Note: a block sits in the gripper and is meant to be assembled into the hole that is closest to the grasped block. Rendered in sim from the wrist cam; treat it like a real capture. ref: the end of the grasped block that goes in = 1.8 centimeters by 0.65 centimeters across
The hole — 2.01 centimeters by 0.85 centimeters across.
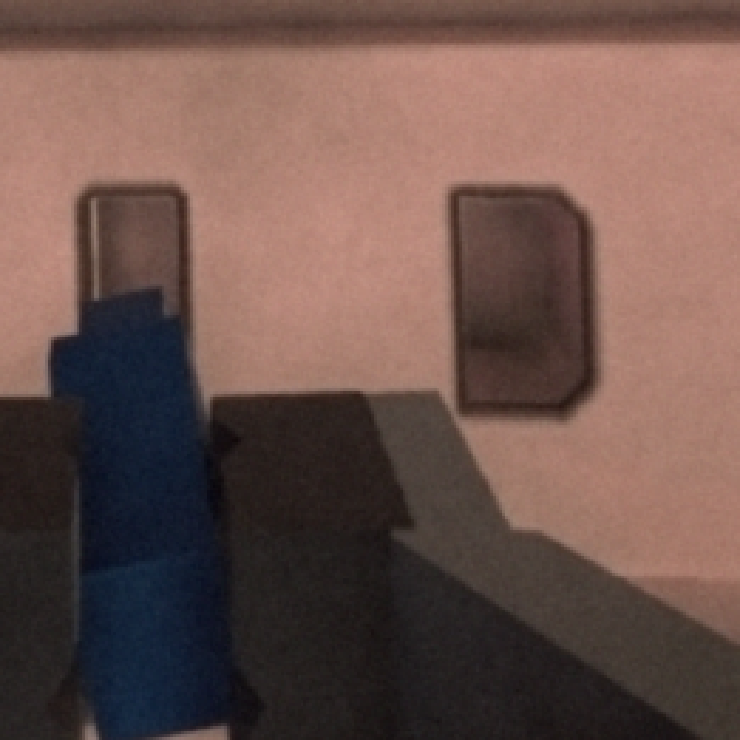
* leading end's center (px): (149,409)
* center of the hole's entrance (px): (136,301)
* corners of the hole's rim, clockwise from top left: (89,197), (177,196), (183,406), (95,406)
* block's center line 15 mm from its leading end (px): (154,527)
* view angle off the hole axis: 23°
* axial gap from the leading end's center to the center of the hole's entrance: 26.4 mm
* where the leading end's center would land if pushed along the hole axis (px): (150,268)
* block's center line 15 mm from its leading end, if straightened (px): (149,530)
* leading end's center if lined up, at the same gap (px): (131,451)

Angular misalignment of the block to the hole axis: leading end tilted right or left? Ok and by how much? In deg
1° left

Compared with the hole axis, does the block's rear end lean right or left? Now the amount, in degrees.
1° right

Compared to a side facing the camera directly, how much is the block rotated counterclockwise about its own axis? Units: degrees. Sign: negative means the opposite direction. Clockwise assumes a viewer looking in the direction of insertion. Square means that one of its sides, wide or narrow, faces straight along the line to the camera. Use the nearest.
12

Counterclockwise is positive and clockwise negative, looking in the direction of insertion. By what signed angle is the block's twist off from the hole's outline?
+13°

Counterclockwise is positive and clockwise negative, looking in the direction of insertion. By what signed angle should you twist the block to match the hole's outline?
-13°

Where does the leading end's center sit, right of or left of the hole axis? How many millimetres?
1.3 mm right

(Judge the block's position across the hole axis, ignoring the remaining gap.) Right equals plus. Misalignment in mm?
1.3 mm

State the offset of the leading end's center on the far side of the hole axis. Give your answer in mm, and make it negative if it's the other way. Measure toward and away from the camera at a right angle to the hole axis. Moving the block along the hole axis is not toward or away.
-3.3

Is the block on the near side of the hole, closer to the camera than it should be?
Yes

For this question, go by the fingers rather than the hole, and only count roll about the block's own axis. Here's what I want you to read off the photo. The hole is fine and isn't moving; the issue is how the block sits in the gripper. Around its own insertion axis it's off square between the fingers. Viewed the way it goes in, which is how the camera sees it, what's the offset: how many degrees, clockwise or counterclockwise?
13 degrees counterclockwise

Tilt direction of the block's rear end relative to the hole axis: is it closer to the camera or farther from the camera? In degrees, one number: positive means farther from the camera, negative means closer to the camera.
-1

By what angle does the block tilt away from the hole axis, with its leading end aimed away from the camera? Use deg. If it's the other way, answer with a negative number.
1
